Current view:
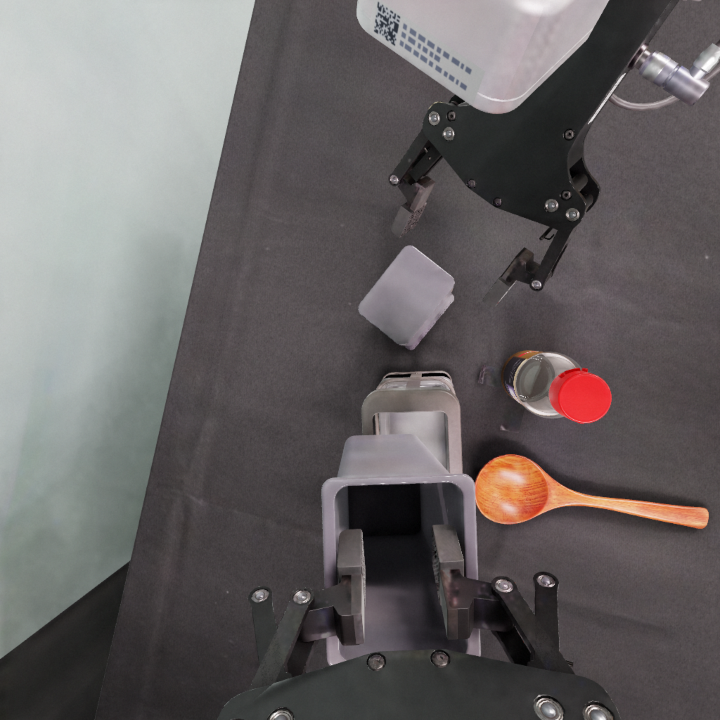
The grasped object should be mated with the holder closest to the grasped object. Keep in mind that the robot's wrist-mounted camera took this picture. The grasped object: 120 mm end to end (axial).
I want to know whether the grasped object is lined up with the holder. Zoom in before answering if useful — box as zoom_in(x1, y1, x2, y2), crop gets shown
zoom_in(260, 280, 600, 620)
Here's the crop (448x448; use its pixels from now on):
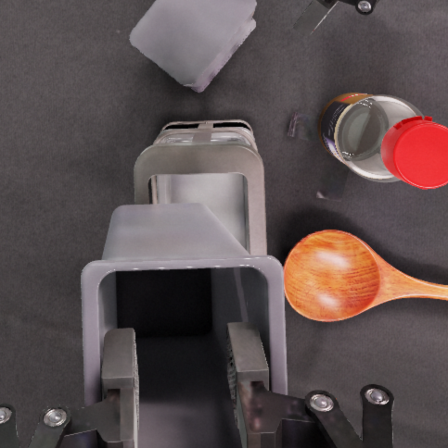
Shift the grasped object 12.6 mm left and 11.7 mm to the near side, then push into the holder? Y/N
No. That move goes the wrong way. Tilt the grasped object's back end 7 degrees left and 5 degrees to the far side, pivoting on its leading end. Move the grasped object 12.6 mm right and 11.7 mm to the near side. Then guide it straight in.
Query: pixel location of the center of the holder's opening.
(199, 240)
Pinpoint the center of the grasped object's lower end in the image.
(162, 270)
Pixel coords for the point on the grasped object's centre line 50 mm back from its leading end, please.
(169, 304)
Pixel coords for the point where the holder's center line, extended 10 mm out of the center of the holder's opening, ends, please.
(198, 246)
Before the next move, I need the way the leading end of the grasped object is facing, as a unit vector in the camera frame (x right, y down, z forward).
[0.00, 0.01, 1.00]
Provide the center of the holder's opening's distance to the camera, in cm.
31.0 cm
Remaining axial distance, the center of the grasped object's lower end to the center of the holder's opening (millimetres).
Can't tell exactly from nearly end-on: roughly 8 to 40 mm. A look from the side would settle it.
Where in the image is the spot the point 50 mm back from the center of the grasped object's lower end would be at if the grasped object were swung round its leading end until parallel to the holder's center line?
(150, 311)
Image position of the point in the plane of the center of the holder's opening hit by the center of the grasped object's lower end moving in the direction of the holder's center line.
(166, 258)
